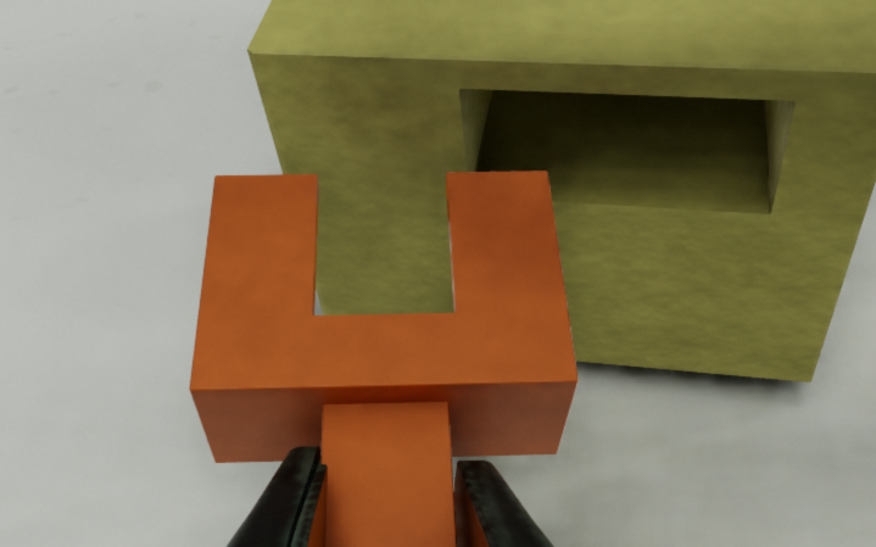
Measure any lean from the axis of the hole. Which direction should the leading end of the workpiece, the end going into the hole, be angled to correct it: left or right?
right
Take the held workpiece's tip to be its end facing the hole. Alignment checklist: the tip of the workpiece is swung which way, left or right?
left
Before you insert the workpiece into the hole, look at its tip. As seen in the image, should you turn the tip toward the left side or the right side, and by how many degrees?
The right side, 13 degrees
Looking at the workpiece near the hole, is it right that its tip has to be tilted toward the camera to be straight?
No
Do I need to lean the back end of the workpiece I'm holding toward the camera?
Yes.
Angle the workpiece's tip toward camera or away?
away
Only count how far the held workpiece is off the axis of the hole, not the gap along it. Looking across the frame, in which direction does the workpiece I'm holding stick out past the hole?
To the left.
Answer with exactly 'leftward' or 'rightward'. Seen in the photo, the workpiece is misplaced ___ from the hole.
leftward
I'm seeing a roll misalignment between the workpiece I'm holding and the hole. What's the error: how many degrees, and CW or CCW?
7° CW
